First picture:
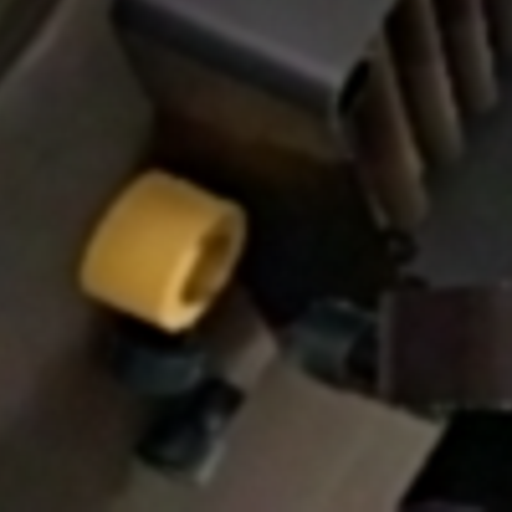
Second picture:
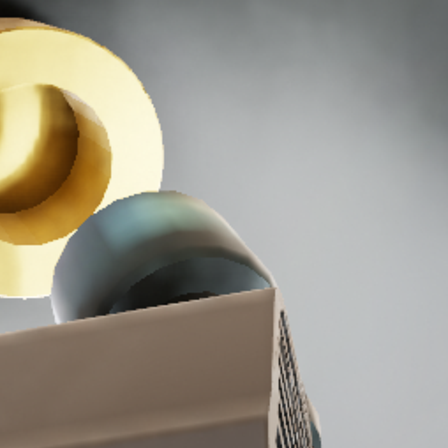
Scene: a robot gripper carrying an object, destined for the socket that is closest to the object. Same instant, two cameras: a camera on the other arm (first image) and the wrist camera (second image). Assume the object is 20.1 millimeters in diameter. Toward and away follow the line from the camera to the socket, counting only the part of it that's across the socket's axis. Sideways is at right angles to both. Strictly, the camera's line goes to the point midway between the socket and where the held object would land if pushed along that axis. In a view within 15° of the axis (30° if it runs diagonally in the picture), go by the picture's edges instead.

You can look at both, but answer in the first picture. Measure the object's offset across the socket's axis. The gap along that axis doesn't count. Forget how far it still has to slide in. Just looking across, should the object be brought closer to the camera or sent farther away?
farther away

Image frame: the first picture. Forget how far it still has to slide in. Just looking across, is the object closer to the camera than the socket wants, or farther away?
closer

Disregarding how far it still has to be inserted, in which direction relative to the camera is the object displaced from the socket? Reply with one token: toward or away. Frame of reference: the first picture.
toward

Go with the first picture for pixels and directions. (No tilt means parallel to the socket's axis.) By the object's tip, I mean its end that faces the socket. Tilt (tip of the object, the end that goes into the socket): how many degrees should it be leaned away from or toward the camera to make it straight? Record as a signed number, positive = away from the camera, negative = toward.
-12°

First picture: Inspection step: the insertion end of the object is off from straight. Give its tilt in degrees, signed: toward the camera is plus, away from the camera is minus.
-12°

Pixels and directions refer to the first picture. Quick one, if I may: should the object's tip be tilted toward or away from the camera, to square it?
Toward

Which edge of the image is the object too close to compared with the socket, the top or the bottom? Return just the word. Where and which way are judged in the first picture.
bottom

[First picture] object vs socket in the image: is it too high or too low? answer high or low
low
